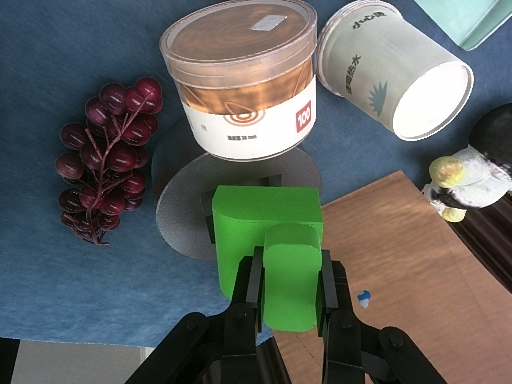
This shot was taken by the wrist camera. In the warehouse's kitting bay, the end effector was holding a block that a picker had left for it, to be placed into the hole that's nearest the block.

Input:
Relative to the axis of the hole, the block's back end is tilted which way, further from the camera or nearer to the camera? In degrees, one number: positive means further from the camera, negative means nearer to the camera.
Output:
-23
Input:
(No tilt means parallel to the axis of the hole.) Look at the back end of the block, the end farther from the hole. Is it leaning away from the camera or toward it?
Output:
Toward it
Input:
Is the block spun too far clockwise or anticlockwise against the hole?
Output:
clockwise
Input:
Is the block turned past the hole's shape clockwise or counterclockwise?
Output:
clockwise
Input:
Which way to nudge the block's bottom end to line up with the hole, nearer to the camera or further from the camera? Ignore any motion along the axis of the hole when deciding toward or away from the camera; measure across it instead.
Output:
Further
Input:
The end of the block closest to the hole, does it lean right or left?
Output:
It leans right.
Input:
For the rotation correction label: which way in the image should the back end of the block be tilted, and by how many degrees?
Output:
Right, 17°
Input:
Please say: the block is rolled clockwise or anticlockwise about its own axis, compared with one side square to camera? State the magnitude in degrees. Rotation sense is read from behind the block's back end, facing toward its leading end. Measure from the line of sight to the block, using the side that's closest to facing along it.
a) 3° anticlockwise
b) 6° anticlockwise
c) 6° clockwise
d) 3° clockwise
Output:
b
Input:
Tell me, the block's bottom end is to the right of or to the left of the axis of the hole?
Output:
Right
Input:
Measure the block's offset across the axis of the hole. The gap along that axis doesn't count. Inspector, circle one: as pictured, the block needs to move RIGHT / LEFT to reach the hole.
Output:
Left
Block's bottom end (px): (267, 227)
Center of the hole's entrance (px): (244, 211)
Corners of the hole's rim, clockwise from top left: (198, 193), (281, 173), (280, 225), (211, 244)
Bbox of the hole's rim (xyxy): [198, 173, 281, 244]
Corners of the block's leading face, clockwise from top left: (218, 185), (317, 187), (311, 266), (224, 262)
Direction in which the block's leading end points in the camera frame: [0.10, -0.46, 0.88]
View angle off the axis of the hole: 49°
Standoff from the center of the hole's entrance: 40.4 mm
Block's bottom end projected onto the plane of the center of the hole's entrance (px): (250, 187)
